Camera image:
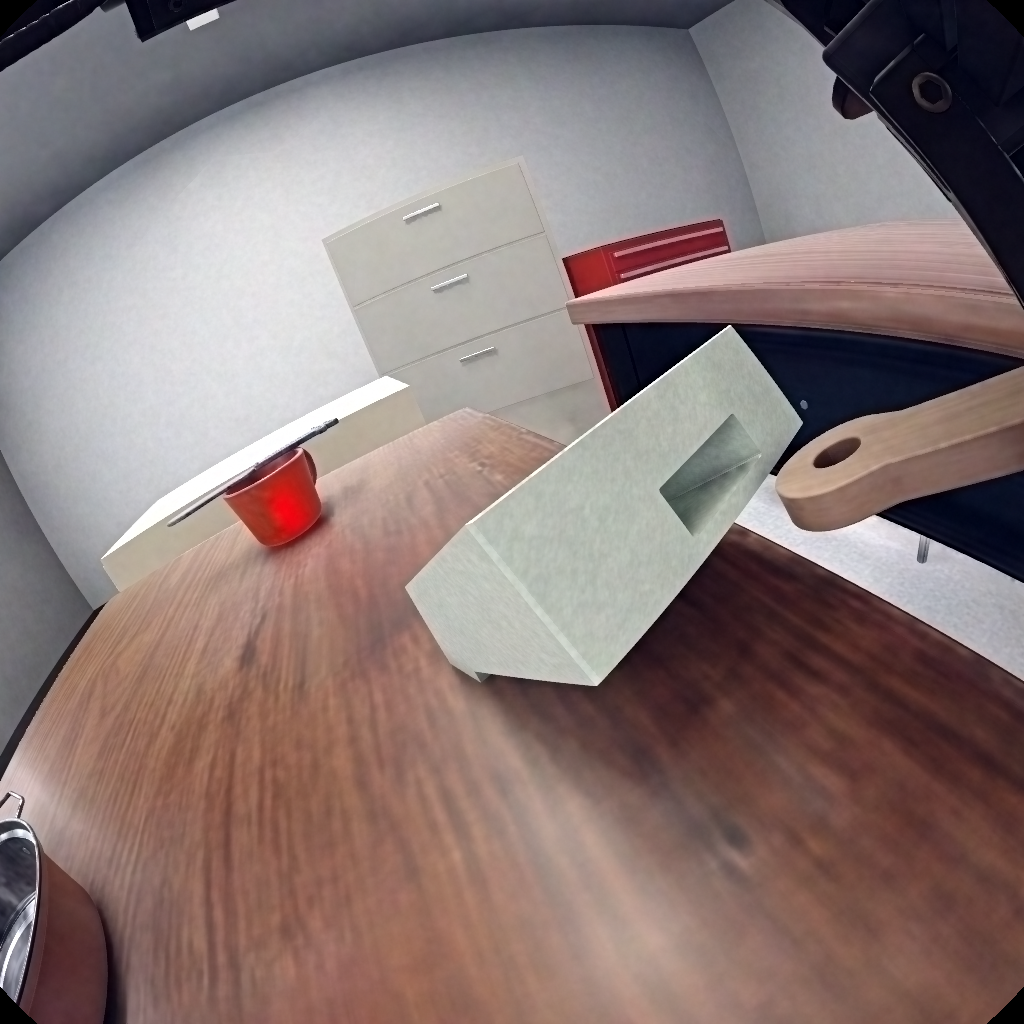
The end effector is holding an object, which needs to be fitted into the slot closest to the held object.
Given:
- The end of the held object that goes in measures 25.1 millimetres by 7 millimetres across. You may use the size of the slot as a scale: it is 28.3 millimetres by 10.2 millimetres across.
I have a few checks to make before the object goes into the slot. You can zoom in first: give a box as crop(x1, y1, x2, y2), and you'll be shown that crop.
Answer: crop(404, 130, 1024, 750)
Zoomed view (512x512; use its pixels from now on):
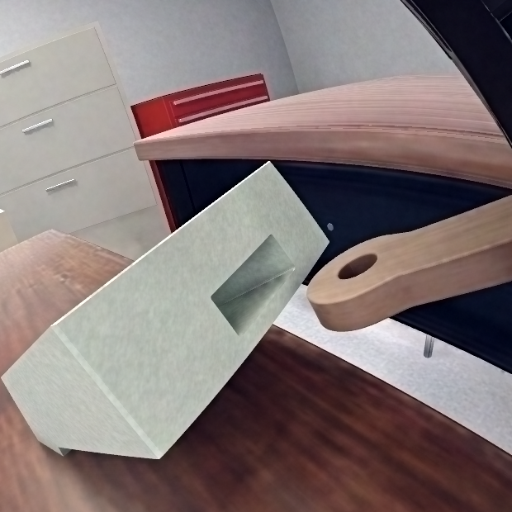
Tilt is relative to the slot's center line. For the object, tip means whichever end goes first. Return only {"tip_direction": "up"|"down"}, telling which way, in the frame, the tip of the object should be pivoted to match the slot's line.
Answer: {"tip_direction": "down"}
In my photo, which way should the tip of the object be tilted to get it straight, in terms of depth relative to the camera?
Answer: Away from the camera
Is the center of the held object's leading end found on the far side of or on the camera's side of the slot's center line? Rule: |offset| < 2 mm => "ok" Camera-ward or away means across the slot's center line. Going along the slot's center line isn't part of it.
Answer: Far side
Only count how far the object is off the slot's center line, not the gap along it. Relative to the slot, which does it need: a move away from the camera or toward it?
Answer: toward
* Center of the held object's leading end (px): [316, 294]
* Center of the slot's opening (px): [258, 280]
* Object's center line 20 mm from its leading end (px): [394, 271]
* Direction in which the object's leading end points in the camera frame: [-0.40, 0.18, 0.90]
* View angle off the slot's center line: 48.9°
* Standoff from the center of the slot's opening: 5.6 mm
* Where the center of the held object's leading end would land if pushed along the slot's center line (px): [299, 301]
